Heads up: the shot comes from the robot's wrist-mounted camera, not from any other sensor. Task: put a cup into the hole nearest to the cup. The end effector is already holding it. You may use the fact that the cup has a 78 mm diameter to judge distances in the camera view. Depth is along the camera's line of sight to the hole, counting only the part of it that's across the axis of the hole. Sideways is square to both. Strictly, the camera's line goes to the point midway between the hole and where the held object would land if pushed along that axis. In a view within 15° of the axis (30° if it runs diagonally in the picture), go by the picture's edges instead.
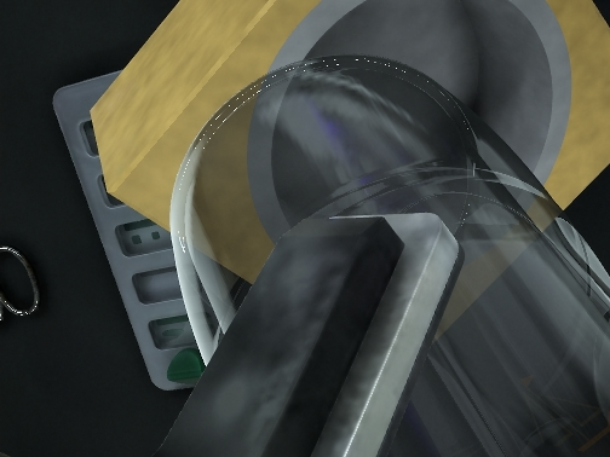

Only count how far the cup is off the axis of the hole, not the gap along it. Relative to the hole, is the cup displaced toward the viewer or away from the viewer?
Toward the viewer

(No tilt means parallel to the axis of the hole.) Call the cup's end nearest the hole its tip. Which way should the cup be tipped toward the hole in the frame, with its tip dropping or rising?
dropping

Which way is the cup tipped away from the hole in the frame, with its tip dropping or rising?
rising

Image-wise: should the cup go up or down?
Up

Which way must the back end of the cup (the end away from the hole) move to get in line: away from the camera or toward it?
Away from the camera

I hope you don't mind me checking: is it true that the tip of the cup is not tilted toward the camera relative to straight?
Yes

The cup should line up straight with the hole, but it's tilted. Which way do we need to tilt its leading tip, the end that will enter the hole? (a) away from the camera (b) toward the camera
b
